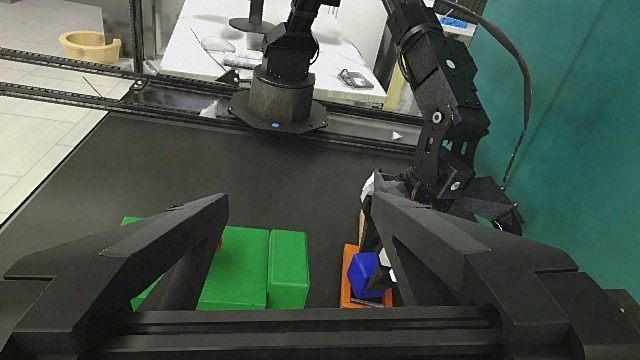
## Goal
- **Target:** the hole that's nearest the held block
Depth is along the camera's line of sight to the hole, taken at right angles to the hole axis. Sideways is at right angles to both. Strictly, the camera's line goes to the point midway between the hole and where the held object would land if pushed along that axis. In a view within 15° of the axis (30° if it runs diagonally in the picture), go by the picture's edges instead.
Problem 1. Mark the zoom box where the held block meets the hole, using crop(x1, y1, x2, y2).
crop(320, 230, 420, 330)
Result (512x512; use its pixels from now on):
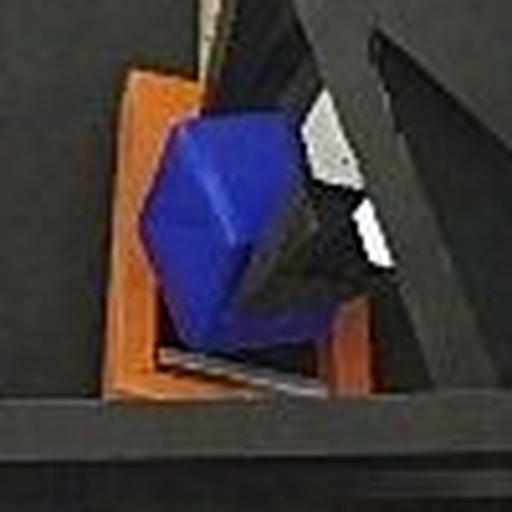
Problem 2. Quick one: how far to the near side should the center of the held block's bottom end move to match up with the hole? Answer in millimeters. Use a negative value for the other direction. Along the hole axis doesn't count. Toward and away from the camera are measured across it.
-2.4
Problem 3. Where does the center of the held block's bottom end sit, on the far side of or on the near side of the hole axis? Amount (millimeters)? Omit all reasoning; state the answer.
2.4 mm to the near side
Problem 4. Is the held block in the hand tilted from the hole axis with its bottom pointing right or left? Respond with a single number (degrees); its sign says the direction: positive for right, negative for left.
-0.9
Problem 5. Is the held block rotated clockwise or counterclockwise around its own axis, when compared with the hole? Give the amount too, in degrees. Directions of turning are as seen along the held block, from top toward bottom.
22.4° counterclockwise
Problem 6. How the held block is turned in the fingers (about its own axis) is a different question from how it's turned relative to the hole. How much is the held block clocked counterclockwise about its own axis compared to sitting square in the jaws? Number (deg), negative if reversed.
10.9
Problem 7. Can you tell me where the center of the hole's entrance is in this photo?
(245,301)
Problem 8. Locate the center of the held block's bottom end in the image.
(228,285)
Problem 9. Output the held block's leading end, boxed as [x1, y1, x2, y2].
[131, 218, 327, 357]
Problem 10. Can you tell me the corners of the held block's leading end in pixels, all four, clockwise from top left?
(131,230), (265,218), (327,341), (186,357)
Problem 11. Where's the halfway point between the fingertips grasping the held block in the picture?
(236,234)
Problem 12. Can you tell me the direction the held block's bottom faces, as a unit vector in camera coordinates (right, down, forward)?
[-0.21, 0.81, 0.55]
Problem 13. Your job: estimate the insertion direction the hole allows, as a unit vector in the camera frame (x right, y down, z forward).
[-0.19, 0.81, 0.55]
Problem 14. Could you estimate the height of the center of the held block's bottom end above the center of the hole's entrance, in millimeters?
5.2
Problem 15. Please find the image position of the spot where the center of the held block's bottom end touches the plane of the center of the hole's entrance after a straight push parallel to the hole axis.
(222,299)
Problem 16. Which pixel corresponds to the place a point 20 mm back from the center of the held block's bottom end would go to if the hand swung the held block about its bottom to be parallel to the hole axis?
(248,229)
